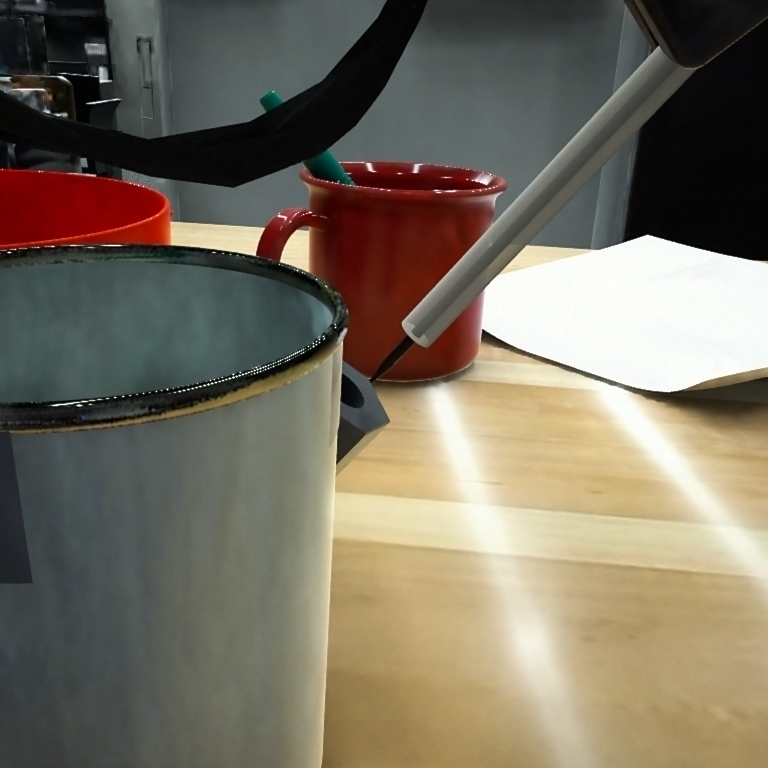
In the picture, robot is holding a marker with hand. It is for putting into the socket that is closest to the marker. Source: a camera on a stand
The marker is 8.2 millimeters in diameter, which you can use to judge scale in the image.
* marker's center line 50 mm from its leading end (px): (522, 221)
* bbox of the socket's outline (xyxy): [321, 368, 364, 408]
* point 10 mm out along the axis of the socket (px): (370, 358)
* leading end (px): (370, 381)
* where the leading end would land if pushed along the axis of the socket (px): (355, 397)
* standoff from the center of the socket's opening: 5.5 mm
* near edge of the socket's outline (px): (335, 396)
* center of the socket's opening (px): (343, 388)
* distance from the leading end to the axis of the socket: 3.7 mm
